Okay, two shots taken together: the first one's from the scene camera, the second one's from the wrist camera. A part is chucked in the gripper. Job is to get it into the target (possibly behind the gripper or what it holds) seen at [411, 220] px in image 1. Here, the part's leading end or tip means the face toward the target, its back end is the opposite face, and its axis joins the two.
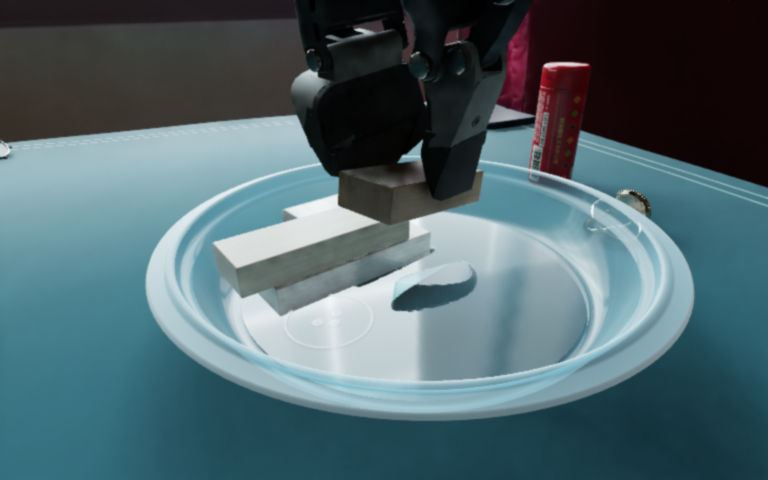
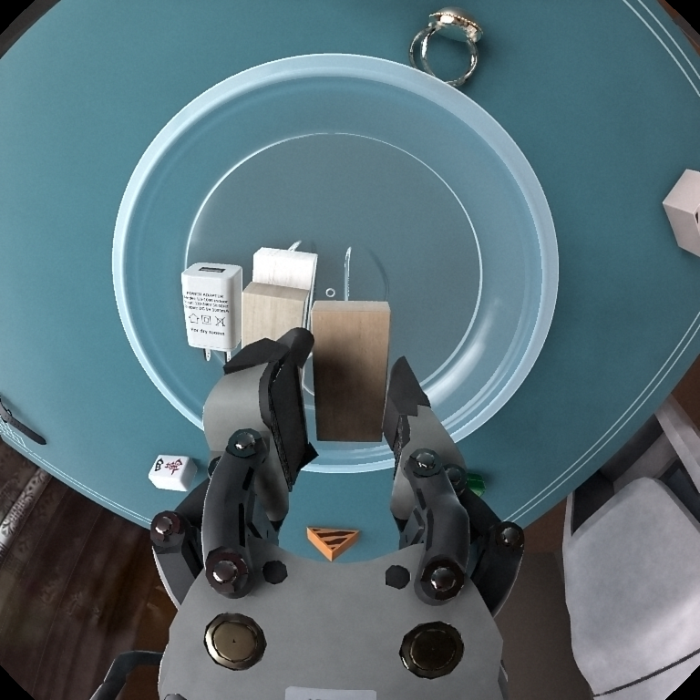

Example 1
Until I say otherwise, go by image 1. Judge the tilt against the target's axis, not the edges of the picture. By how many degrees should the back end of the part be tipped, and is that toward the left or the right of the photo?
5°, toward the left.
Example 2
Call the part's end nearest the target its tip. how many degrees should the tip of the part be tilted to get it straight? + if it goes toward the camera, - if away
-6°
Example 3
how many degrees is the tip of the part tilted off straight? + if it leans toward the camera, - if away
+6°
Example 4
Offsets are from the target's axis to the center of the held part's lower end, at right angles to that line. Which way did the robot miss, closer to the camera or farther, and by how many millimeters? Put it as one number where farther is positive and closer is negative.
-19 mm
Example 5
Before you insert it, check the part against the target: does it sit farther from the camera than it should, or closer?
Closer
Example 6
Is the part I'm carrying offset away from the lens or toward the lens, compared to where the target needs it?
It's offset toward the lens.
